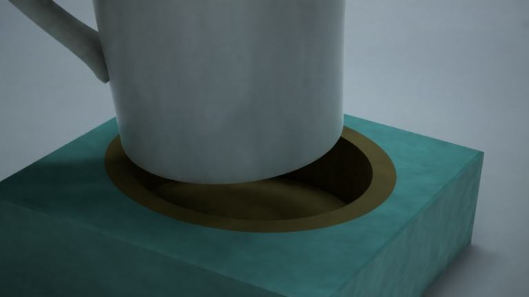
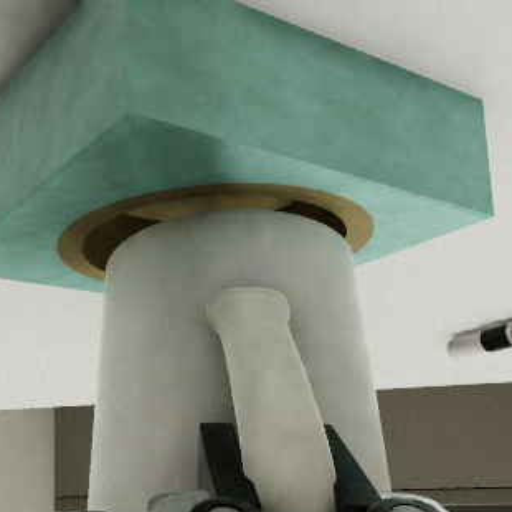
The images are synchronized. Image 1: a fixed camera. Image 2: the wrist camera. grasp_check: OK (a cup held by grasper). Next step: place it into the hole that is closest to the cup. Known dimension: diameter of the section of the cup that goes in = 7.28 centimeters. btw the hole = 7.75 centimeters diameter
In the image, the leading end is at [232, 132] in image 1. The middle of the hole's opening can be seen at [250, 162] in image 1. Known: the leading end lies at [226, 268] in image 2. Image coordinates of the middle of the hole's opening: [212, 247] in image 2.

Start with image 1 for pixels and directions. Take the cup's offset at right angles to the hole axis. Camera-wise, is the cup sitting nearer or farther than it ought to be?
farther

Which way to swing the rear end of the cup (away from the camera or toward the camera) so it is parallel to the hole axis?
away

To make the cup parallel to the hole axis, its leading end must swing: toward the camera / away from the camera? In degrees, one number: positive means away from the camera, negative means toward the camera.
-2

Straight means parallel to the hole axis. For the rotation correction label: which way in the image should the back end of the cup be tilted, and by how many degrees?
Right, 8°

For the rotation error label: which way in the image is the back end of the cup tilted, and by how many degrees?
Left, 8°
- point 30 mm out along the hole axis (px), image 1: [256, 75]
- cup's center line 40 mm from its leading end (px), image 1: [221, 14]
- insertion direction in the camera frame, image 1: [-0.07, 0.90, 0.42]
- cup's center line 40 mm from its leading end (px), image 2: [232, 402]
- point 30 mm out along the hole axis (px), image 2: [216, 345]
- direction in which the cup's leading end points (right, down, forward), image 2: [0.00, -0.96, 0.29]
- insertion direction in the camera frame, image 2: [-0.03, -0.99, 0.16]
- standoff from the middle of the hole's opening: 8.8 mm
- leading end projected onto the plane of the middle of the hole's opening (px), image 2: [225, 239]
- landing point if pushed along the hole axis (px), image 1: [231, 157]

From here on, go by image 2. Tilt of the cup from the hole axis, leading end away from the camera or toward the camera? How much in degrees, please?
away, 8°

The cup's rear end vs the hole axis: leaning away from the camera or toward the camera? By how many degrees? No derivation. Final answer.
toward, 8°
